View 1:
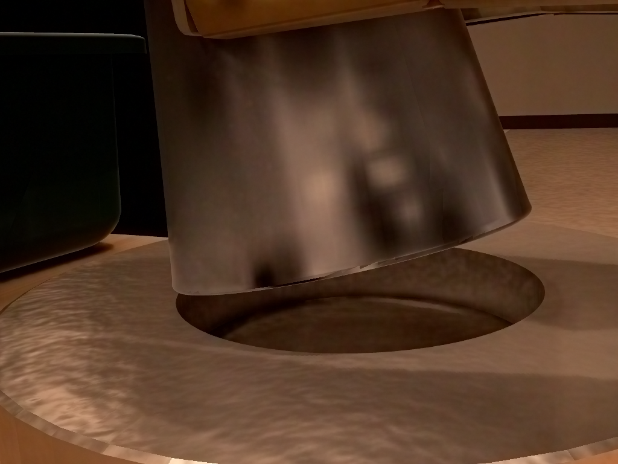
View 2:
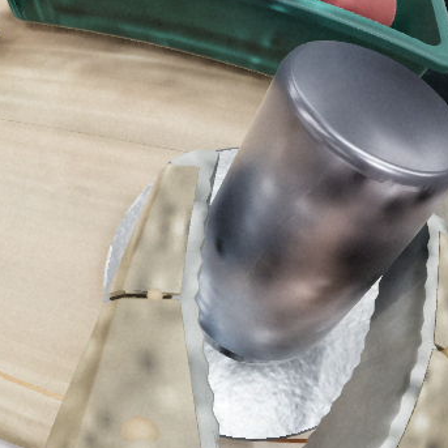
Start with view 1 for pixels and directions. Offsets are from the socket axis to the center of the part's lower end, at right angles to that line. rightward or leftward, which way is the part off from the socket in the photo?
leftward

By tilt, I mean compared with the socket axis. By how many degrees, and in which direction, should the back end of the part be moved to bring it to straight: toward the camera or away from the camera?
7°, toward the camera

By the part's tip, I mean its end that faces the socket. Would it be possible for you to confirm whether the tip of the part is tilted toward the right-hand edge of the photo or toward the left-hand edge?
It is tilted toward the right-hand edge.

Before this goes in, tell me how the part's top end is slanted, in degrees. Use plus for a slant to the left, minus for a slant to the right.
+10°
